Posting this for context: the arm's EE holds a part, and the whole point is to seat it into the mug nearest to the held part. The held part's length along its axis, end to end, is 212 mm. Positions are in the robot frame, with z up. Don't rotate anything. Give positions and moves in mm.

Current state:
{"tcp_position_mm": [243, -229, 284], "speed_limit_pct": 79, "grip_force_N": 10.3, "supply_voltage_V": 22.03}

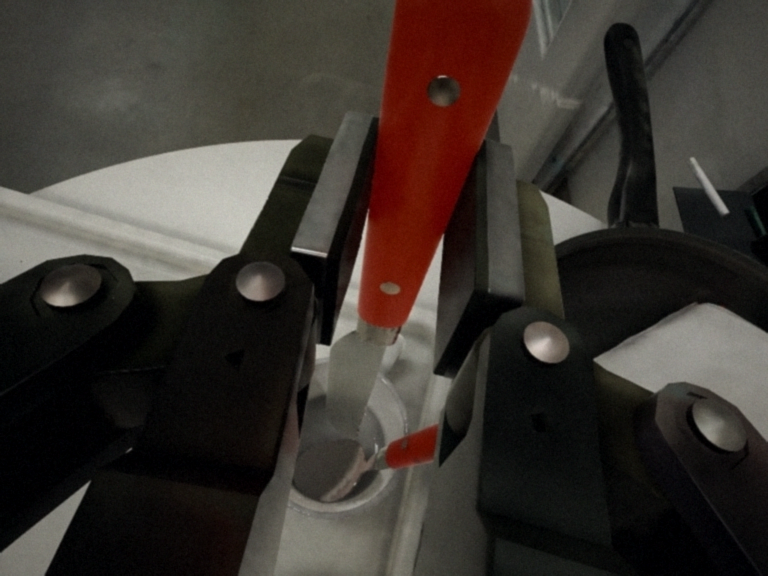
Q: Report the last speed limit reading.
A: 79%

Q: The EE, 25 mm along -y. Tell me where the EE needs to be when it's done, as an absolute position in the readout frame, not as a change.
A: [243, -254, 284]
